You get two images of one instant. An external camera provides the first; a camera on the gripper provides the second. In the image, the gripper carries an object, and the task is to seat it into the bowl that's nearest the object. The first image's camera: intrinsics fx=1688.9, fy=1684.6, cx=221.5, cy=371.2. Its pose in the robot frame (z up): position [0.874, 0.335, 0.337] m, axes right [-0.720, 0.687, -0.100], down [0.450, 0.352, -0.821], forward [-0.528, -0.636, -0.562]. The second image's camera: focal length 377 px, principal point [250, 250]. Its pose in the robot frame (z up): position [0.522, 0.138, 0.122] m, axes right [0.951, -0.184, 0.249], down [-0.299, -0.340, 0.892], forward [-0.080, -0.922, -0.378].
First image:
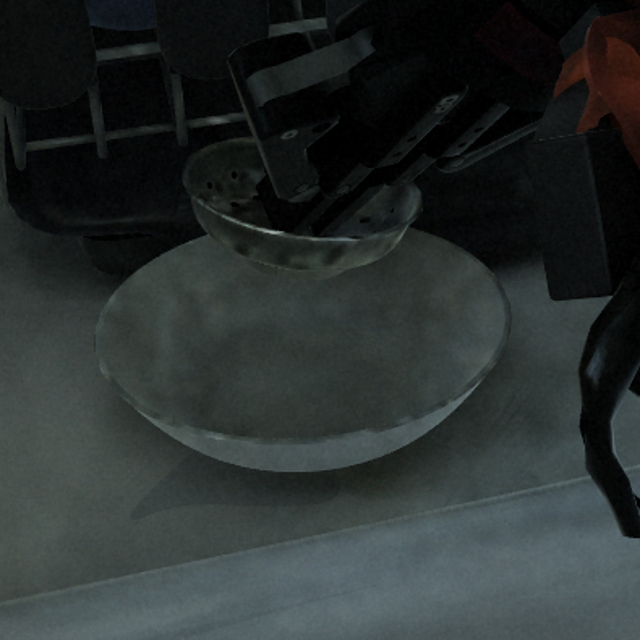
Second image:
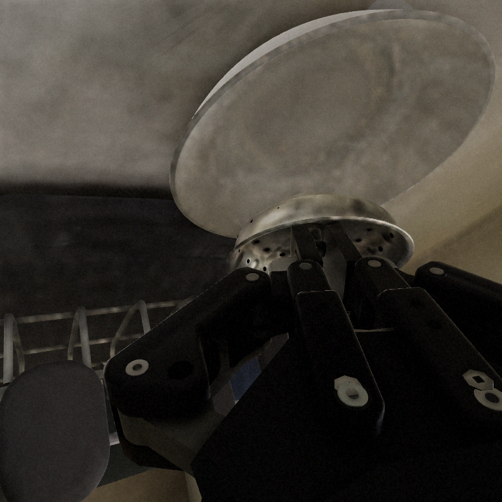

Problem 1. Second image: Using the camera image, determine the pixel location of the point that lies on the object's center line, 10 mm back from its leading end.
[312, 234]
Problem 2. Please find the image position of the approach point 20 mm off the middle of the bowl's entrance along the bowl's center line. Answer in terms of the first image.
[297, 268]
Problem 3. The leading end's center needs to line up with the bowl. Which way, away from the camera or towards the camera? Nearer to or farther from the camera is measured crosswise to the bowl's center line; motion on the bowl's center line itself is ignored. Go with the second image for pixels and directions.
Towards
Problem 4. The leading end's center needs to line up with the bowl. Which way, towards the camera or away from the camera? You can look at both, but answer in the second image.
Towards
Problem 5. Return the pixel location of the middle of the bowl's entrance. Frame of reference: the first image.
[302, 319]
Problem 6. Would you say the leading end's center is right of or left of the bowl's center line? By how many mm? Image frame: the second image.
14.6 mm left
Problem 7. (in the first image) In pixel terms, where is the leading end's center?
[292, 253]
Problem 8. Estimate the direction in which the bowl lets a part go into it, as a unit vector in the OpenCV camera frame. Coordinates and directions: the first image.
[0.10, 0.82, 0.56]
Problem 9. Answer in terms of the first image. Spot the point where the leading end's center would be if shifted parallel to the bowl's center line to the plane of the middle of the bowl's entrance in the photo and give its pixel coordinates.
[296, 289]
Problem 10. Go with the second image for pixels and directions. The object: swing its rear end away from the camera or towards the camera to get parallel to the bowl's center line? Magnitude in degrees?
7 degrees away
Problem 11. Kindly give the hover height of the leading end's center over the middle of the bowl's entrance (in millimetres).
14.0
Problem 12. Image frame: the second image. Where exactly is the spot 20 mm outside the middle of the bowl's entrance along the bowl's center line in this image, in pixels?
[341, 202]
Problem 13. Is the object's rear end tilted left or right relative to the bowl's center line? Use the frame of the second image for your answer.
Left
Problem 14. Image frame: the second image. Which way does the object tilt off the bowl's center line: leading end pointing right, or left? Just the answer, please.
Right
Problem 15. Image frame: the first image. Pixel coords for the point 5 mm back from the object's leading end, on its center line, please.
[294, 240]
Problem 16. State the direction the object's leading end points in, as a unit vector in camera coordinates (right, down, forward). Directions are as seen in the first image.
[-0.11, 0.86, 0.50]
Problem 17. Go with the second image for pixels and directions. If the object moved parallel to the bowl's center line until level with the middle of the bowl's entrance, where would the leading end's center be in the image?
[301, 190]
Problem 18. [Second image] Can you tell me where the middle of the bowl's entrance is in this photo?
[326, 164]
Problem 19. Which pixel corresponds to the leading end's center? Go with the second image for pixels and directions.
[310, 215]
